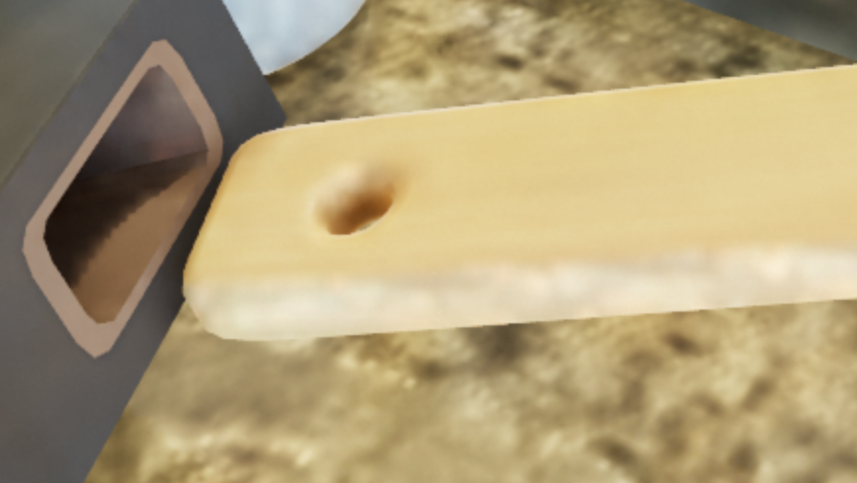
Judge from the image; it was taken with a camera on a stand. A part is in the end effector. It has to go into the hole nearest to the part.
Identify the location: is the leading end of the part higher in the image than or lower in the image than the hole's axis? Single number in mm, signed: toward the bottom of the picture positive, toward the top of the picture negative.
6.6

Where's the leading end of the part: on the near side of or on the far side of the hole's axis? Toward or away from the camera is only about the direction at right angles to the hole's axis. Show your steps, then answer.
Leading end at [216, 235], hole at [131, 190]
Gap along the axis ≈ 2.1 mm
Pushed straight in, it lands at [201, 238]
Its miss has a component of 57.8 px to the far side
Scale that way ≈ 5.31 px/mm
Offset = 57.8 / 5.31 = 10.9 mm
So: far side

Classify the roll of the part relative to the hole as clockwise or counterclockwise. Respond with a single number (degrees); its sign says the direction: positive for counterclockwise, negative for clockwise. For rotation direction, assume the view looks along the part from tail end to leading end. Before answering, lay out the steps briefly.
Across its leading end, its midline runs from [202, 210] to [230, 259]
Matched to the hole, that would run from [203, 207] to [229, 262]
So it's rolled about 7° counterclockwise
So: 7

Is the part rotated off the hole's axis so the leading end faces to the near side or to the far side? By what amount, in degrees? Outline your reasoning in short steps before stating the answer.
If it were straight, the part would be seen about 57° from end-on
It's seen about 60° from end-on
Its tail end leans 60 - 57 = 3° to the far side, so its leading end points to the near side
So: near side, 3°

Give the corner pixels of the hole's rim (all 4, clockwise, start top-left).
[158, 53], [215, 151], [103, 339], [34, 235]

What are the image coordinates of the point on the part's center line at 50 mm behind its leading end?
[679, 195]

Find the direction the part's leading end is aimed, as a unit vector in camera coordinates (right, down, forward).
[-0.84, 0.07, 0.54]

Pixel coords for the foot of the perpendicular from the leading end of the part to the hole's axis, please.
[147, 186]
